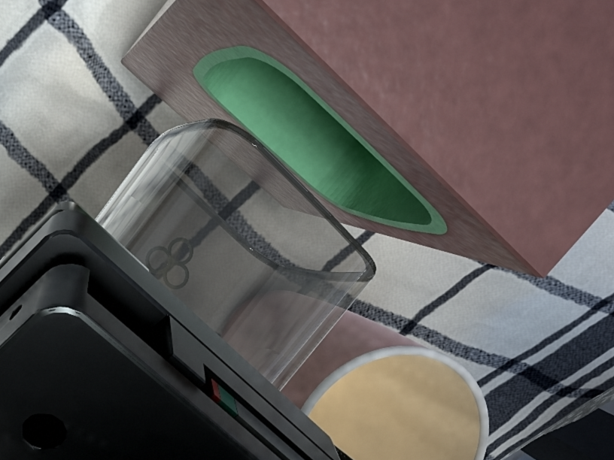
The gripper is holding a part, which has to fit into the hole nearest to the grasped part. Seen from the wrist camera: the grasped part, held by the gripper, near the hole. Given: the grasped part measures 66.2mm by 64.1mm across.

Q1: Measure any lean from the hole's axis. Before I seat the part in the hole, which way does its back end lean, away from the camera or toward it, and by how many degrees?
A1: Toward the camera, by 12 degrees.
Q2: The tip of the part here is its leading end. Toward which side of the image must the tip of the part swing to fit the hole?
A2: Right
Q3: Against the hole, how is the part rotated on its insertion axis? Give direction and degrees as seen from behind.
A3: Clockwise 3°
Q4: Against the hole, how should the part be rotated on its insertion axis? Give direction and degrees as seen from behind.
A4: Anticlockwise 3°
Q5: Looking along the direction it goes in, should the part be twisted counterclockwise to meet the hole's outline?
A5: Yes.
